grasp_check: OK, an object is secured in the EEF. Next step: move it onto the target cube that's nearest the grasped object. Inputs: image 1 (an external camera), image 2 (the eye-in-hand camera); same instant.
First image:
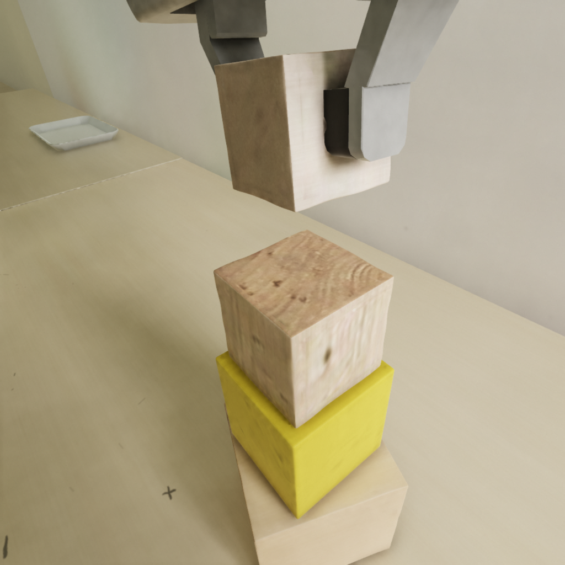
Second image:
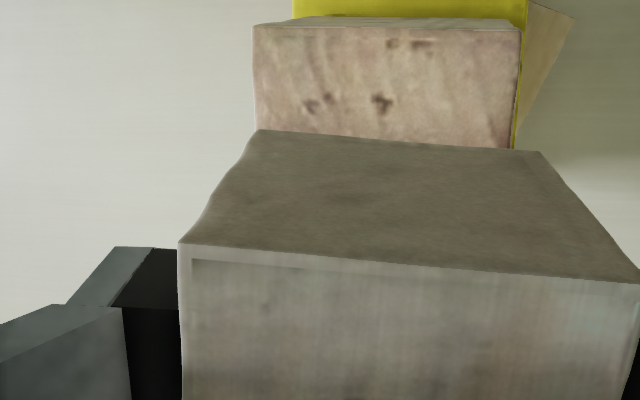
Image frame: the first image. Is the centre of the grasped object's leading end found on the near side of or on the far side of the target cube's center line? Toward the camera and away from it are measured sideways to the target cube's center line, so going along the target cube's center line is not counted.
far side
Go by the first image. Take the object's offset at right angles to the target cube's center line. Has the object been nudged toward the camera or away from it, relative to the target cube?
Away from it
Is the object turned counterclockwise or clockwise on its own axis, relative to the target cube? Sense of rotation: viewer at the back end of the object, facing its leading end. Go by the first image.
clockwise
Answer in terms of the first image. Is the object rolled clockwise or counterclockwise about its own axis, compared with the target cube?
clockwise
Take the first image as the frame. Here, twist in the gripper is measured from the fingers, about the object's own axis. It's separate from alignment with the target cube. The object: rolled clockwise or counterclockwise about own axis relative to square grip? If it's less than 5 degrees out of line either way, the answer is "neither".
neither
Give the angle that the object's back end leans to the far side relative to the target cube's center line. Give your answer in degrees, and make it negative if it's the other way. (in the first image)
7
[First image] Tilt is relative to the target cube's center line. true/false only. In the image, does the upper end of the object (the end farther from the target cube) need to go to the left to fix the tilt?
false
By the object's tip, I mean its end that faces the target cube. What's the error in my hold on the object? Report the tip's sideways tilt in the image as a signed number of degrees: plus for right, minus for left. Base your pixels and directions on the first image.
3°
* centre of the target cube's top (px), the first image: (300,272)
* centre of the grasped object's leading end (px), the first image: (308,186)
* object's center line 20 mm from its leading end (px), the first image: (304,126)
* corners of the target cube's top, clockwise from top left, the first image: (211,270), (307,227), (396,275), (291,338)
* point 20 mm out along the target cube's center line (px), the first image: (299,226)
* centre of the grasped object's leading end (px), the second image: (383,266)
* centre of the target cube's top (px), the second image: (376,160)
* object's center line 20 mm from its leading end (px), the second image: (384,338)
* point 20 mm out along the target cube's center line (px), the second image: (361,189)
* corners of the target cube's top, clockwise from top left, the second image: (249,23), (524,28), (499,291), (255,269)
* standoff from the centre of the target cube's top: 31 mm
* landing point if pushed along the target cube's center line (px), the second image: (402,205)
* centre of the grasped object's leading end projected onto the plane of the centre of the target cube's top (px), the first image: (309,258)
